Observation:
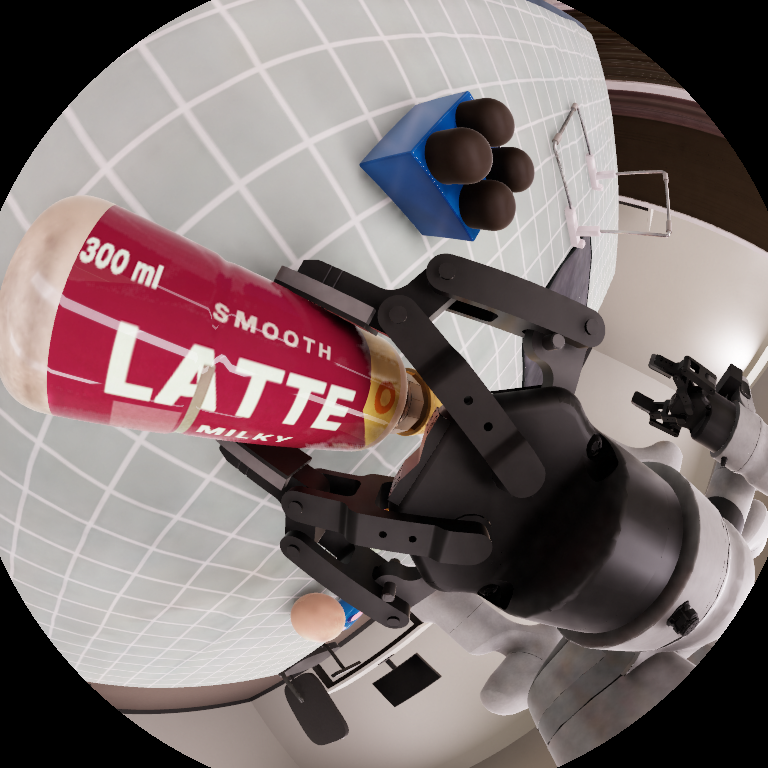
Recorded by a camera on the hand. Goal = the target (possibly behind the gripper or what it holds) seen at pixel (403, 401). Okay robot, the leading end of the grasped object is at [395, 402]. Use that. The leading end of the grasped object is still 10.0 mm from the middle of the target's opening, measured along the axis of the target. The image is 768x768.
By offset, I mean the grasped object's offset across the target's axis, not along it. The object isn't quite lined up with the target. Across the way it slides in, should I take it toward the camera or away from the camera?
away

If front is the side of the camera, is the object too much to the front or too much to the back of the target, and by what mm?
Too much to the front, 3.1 mm.

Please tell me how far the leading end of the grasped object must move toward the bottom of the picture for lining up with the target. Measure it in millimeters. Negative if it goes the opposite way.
-0.5

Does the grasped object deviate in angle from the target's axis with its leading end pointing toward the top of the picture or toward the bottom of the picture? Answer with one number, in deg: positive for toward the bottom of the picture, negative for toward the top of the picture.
8

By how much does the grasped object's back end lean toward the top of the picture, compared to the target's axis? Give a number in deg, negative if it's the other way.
8

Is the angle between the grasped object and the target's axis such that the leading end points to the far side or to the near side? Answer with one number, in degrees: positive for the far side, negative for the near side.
11

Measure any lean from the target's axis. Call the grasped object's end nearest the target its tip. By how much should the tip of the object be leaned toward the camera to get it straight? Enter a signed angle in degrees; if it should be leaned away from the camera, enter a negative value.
11°

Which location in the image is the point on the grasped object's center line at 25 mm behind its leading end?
[369, 395]

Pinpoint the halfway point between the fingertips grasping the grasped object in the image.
[258, 357]

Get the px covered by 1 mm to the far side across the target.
1.3

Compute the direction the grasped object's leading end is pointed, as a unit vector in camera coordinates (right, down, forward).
[0.56, 0.20, 0.80]

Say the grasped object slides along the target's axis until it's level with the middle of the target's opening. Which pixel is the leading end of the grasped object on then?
[407, 402]

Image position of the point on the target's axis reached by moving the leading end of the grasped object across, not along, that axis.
[392, 401]

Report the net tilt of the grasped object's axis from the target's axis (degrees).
13
